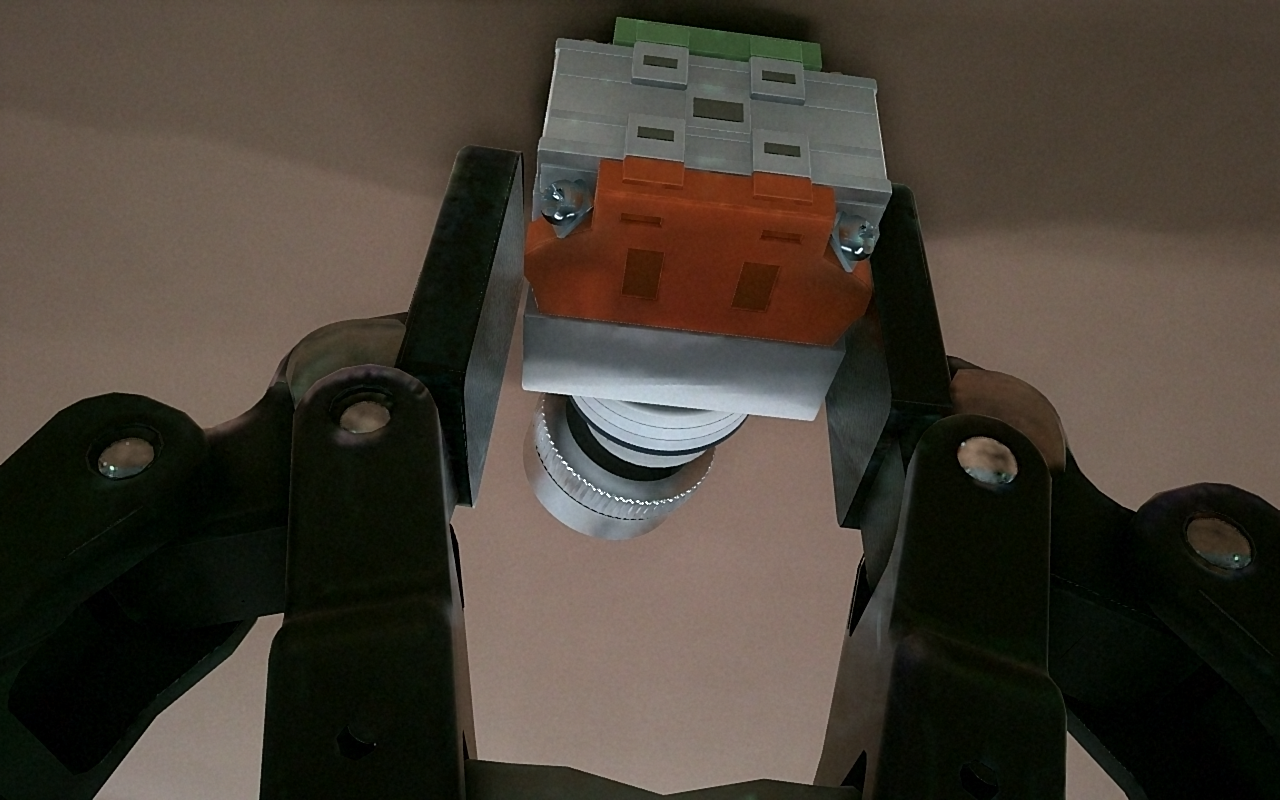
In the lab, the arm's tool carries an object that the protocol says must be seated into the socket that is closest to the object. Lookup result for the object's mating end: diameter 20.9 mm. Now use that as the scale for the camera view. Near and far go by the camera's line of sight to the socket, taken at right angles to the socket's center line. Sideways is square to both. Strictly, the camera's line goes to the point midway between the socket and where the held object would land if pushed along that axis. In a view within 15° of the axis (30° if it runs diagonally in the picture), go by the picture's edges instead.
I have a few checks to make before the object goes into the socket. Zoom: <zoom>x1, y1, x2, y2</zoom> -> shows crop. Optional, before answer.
<zoom>480, 110, 1050, 680</zoom>
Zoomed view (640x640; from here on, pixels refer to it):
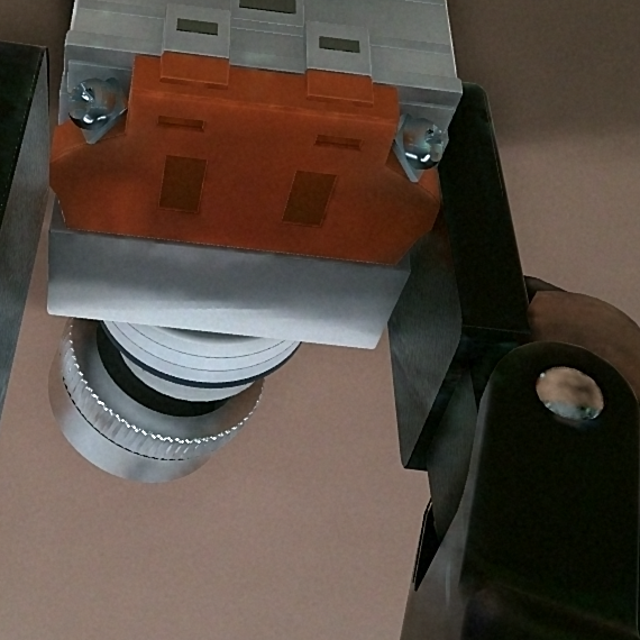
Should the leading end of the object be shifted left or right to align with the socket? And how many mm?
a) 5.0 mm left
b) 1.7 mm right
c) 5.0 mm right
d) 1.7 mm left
d
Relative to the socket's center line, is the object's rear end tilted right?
no
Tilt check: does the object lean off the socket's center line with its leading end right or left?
right
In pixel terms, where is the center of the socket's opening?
(171, 348)
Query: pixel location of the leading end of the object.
(194, 335)
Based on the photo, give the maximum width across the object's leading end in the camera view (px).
157
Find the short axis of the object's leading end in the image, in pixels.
128
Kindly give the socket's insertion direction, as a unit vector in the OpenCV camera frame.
[-0.34, 0.54, 0.77]
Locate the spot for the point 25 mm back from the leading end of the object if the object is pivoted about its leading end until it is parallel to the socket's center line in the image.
(270, 221)
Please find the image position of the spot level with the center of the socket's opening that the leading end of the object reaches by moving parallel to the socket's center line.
(182, 352)
